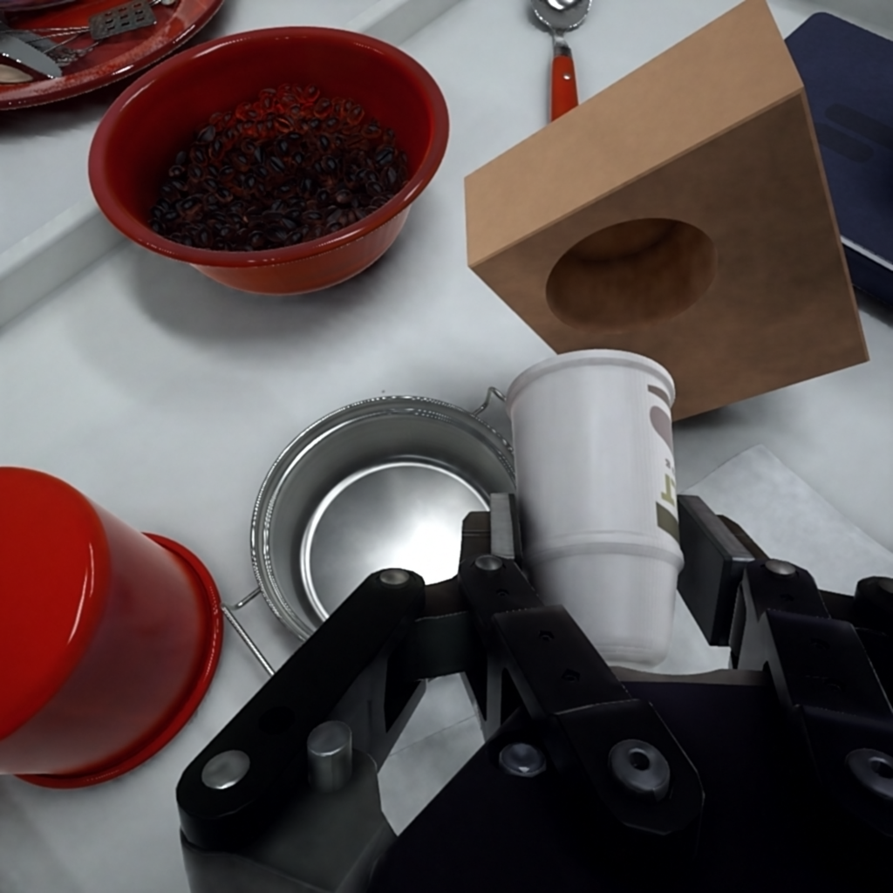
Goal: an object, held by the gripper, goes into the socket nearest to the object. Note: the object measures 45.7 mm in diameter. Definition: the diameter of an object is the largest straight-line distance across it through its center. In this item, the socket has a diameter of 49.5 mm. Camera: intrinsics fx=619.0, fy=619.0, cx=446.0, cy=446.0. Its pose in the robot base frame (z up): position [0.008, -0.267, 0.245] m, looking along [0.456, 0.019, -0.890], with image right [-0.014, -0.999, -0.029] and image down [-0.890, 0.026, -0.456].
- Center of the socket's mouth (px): [629, 283]
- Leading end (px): [587, 397]
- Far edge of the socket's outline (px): [634, 331]
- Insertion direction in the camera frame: [-0.01, -0.89, 0.46]
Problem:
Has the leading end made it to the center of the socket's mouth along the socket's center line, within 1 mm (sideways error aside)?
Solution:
No
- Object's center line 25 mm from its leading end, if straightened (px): [598, 479]
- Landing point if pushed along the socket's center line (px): [573, 296]
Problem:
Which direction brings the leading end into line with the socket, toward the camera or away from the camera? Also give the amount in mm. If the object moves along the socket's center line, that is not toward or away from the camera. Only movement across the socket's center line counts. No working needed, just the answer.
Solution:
0.7 mm toward
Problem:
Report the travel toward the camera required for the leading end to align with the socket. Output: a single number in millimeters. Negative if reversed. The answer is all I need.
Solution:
+0.7
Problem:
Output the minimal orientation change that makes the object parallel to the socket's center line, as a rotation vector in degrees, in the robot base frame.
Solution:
[0, 0, 3]
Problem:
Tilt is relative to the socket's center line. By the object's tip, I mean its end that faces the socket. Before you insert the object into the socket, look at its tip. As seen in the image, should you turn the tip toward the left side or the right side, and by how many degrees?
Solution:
The left side, 3 degrees
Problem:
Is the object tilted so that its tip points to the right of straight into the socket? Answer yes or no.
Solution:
yes
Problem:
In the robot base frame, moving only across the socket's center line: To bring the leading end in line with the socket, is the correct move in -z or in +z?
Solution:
+z
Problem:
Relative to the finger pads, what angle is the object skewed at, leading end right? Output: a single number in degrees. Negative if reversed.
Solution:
+1
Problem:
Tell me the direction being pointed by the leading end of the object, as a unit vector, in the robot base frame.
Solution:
[1.00, -0.06, -0.01]
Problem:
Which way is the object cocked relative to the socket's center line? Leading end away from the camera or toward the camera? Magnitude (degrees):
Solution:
1° away
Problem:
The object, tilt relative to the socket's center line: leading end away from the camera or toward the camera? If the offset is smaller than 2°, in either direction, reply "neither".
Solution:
neither
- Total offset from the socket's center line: 16.7 mm
